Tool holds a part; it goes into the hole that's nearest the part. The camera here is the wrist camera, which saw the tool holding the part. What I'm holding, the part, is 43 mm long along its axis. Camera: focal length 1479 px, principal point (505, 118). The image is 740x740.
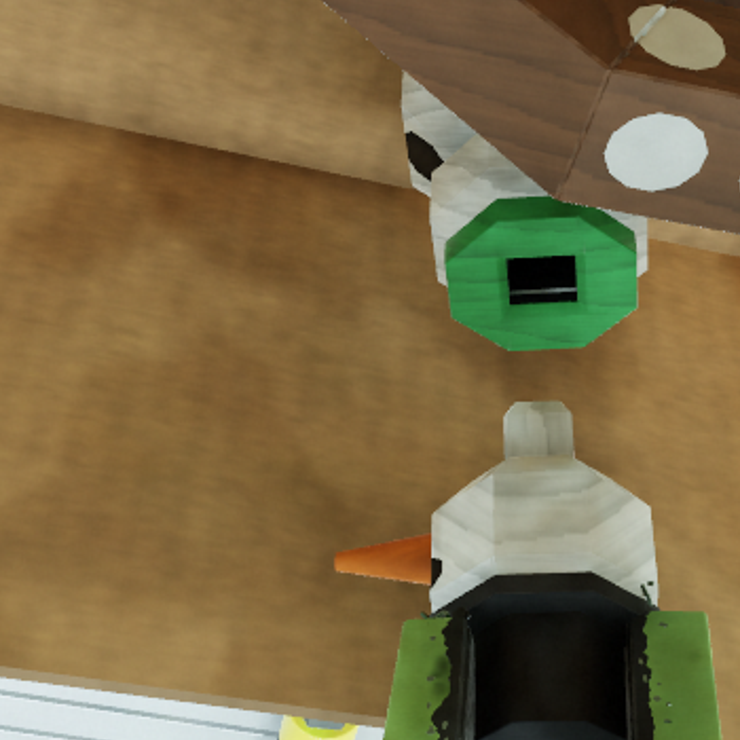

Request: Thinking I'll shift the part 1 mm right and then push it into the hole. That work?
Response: Yes. It's already straight, so go ahead.

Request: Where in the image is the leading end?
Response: (537, 414)

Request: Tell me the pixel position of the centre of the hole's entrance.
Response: (542, 287)

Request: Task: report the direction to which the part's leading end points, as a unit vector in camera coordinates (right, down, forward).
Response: [-0.01, -0.65, 0.76]

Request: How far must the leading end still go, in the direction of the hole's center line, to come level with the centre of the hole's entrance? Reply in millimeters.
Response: 21 mm

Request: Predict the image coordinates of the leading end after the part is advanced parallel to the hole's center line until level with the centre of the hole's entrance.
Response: (532, 289)
